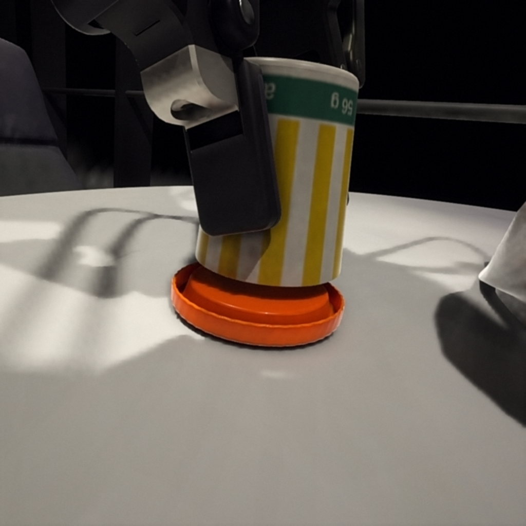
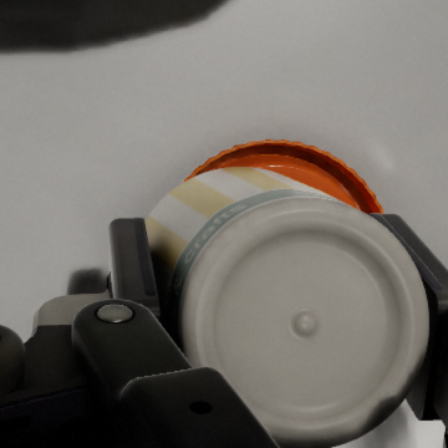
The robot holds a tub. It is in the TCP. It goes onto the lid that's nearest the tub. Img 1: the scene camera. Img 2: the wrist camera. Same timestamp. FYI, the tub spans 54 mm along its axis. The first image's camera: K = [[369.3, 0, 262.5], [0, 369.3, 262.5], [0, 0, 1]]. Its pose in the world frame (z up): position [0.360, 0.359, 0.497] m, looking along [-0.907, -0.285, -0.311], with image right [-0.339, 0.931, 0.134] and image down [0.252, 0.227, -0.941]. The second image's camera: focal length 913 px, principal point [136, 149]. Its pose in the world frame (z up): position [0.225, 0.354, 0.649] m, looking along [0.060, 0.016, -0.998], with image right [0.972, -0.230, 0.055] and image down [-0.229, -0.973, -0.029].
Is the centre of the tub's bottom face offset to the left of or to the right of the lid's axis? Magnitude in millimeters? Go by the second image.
8.5 mm left

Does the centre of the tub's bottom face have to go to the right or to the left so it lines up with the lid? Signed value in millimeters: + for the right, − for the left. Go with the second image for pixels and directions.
8.5

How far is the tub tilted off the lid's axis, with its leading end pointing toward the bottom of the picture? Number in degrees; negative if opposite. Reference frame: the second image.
-1

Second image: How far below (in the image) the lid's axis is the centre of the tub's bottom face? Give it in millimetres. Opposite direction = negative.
3.2

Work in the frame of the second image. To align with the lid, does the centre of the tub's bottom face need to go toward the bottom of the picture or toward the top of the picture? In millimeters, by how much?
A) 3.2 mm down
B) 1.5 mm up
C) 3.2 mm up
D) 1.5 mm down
C
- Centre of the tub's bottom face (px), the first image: [268, 258]
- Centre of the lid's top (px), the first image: [259, 281]
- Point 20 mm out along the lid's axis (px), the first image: [269, 216]
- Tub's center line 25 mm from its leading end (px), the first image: [277, 180]
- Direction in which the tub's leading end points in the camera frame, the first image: [-0.11, 0.94, 0.32]
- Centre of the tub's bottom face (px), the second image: [240, 278]
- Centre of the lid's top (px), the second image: [276, 260]
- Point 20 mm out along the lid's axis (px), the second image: [298, 270]
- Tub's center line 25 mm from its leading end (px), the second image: [266, 296]
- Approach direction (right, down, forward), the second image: [-0.05, 0.03, 1.00]
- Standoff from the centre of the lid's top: 4.7 mm
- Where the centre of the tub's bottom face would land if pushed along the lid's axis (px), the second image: [236, 276]
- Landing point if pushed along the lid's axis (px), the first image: [266, 272]
